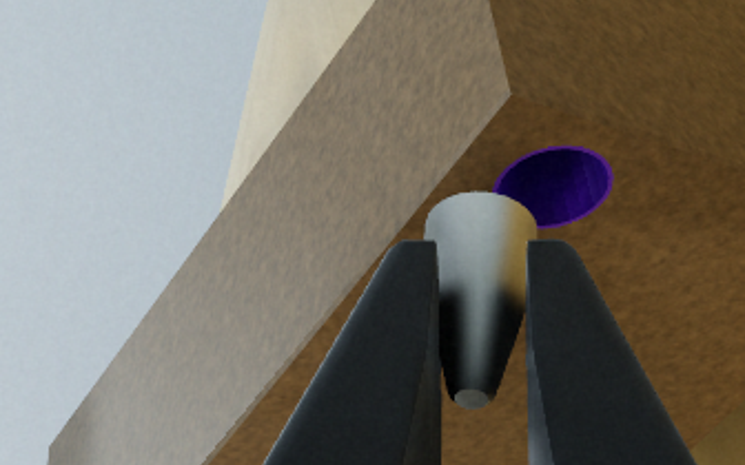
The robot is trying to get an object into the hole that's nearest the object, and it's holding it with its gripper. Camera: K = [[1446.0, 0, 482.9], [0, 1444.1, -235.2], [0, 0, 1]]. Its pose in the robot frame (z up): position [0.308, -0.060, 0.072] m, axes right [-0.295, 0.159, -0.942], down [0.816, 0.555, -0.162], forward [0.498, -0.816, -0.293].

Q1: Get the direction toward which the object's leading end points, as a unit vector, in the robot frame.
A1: [-0.05, -0.98, -0.20]
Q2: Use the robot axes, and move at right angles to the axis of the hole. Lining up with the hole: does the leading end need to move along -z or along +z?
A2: -z
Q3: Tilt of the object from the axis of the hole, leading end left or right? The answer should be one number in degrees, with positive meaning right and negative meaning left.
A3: 11
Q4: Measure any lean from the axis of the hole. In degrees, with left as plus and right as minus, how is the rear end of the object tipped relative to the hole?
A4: +11°
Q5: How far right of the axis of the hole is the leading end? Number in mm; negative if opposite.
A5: -6
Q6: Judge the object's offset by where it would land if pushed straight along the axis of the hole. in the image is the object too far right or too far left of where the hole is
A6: too far left
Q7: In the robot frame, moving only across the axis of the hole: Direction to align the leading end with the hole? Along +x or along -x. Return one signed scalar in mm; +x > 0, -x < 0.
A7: 0
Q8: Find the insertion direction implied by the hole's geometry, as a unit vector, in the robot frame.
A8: [0.00, -1.00, 0.00]
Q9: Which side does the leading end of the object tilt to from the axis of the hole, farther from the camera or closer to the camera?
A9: Farther
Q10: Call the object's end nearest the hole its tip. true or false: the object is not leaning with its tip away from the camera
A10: false
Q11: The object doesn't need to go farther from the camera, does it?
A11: Yes, it does.
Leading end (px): (481, 229)
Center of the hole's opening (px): (552, 188)
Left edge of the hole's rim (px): (497, 201)
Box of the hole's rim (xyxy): [496, 148, 608, 225]
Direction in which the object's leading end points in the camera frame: [0.05, -0.55, 0.83]
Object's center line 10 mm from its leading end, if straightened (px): (502, 342)
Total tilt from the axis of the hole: 12 deg
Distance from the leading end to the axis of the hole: 7 mm
